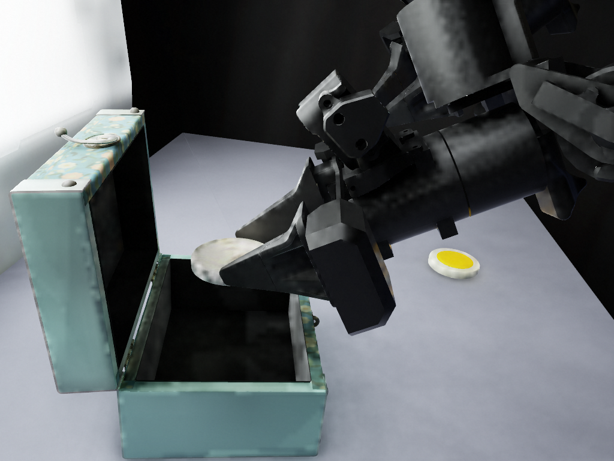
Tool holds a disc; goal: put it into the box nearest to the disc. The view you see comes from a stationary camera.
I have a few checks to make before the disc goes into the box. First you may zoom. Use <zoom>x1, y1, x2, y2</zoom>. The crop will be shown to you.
<zoom>60, 130, 390, 460</zoom>
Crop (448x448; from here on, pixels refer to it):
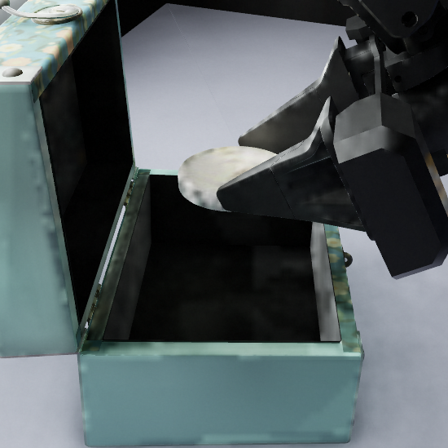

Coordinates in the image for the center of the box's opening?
(230, 244)

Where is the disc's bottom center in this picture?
(235, 184)

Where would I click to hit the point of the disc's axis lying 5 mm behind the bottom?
(235, 176)

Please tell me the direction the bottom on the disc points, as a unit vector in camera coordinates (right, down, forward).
[-0.06, 0.91, 0.40]

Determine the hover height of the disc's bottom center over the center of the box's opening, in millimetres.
36.1 mm

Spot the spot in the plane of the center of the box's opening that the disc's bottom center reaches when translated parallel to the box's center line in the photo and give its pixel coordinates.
(232, 243)

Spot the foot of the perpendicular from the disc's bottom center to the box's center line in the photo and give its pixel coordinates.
(233, 186)

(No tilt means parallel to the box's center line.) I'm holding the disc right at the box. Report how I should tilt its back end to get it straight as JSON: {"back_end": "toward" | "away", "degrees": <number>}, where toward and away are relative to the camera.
{"back_end": "toward", "degrees": 3}

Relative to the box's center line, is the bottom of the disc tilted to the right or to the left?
right

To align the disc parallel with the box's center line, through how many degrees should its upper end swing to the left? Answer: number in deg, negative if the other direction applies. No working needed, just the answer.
-2

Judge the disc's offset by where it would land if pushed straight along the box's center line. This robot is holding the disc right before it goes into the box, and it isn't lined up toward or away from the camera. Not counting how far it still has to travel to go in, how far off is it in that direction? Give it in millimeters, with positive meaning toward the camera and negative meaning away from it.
-1.5 mm

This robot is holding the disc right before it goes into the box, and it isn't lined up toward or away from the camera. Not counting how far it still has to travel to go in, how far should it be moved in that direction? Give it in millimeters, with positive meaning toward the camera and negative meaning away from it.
+1.5 mm
